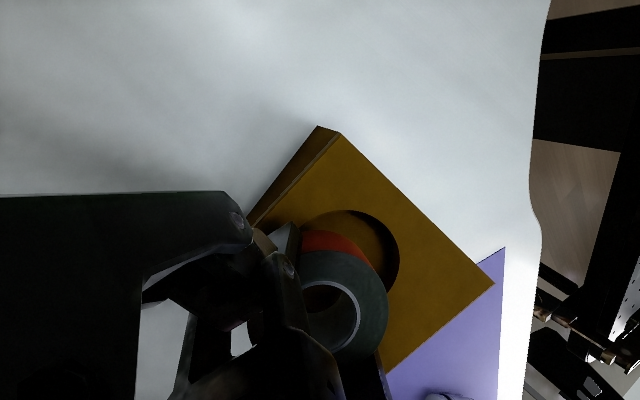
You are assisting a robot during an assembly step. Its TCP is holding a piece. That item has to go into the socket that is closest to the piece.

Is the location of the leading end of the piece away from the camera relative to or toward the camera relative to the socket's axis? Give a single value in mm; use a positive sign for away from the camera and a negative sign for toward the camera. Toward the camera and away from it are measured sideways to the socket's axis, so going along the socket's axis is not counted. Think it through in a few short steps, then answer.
Leading end at [313, 285], socket at [341, 265]
Gap along the axis ≈ 5.6 mm
Pushed straight in, it lands at [313, 279]
Its miss has a component of 11.6 px away from the camera
Scale that way ≈ 1.98 px/mm
Offset = 11.6 / 1.98 = 5.9 mm
Answer: 5.9

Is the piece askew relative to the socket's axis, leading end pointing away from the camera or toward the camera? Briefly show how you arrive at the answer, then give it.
Leading end at [313, 285]
20 mm back along its center line: [319, 310]
If it were straight, that would be at [313, 314]
The difference has a component of 2.9 px toward the camera
At about 2.32 px/mm, that's 2.9 / 2.32 = 1.2 mm
Its back end leans asin(1.2 / 20) = 3° that way, so its leading end points away from the camera
Answer: Away

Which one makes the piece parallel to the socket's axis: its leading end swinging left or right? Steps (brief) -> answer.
Leading end at [313, 285]
20 mm back along its center line: [319, 310]
If it were straight, that would be at [313, 314]
The difference has a component of 6.2 px right
At about 2.66 px/mm, that's 6.2 / 2.66 = 2.3 mm
Its back end leans asin(2.3 / 20) = 7° that way, so its leading end points left
Answer: Right

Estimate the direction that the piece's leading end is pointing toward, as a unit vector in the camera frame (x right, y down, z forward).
[-0.12, -0.19, 0.98]

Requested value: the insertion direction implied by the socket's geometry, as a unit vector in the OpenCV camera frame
[-0.01, -0.26, 0.97]
